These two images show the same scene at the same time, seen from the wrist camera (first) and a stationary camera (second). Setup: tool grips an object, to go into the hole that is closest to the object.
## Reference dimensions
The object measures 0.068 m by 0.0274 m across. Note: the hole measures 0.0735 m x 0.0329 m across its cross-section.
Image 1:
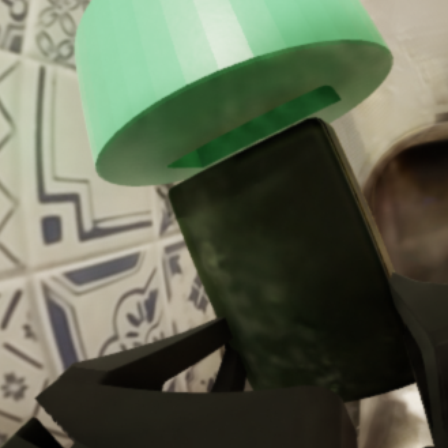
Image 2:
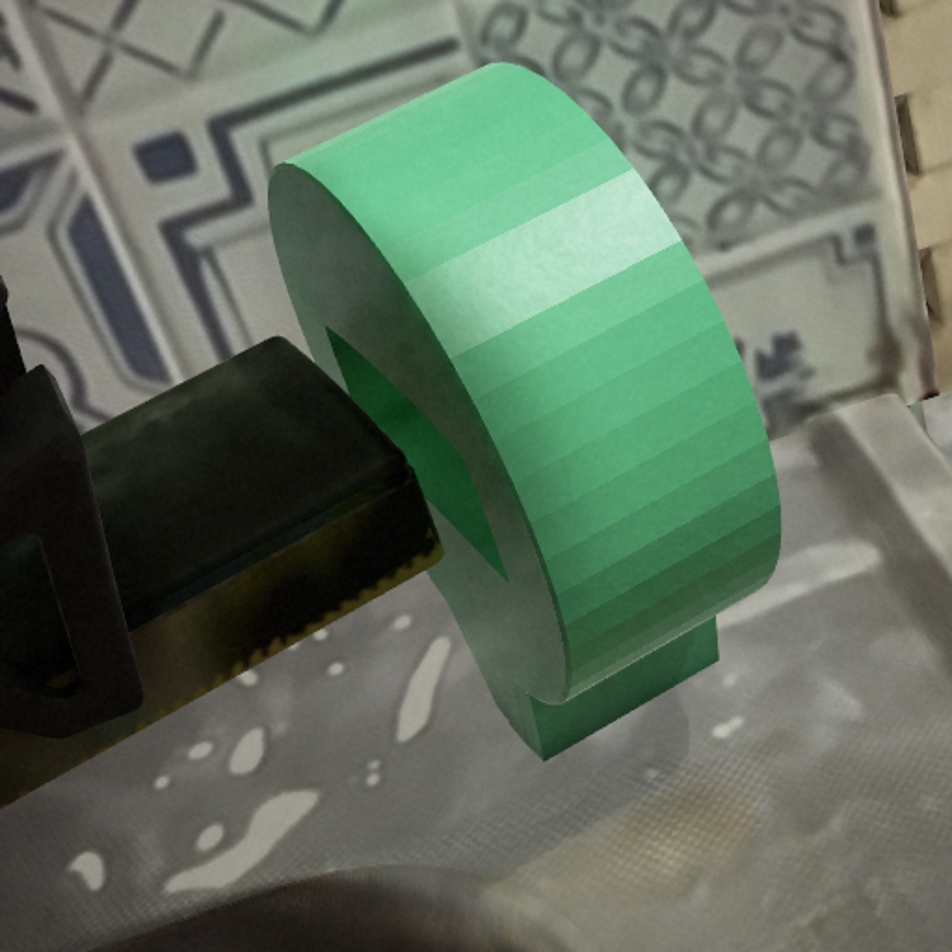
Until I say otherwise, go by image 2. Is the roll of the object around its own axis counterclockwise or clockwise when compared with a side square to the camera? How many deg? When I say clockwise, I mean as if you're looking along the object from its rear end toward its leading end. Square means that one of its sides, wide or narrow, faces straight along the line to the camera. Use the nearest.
32 deg clockwise

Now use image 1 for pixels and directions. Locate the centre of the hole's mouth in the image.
(252, 133)

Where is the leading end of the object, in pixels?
(244, 155)

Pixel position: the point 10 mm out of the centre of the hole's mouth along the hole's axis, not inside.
(261, 156)

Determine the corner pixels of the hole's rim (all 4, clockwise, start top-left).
(159, 168), (327, 81), (341, 99), (202, 167)

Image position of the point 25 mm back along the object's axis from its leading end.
(268, 215)

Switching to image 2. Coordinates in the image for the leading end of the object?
(361, 431)

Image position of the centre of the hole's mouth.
(408, 441)

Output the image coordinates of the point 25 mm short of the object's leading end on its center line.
(253, 489)

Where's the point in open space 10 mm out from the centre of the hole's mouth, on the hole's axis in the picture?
(366, 463)

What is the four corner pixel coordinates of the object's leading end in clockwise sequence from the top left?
(280, 322), (408, 443), (449, 552), (321, 421)

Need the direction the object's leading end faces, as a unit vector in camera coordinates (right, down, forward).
[0.85, -0.47, 0.24]

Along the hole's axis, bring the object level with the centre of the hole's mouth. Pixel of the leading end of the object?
(393, 415)

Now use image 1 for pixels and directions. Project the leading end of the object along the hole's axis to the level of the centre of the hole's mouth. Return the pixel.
(237, 137)
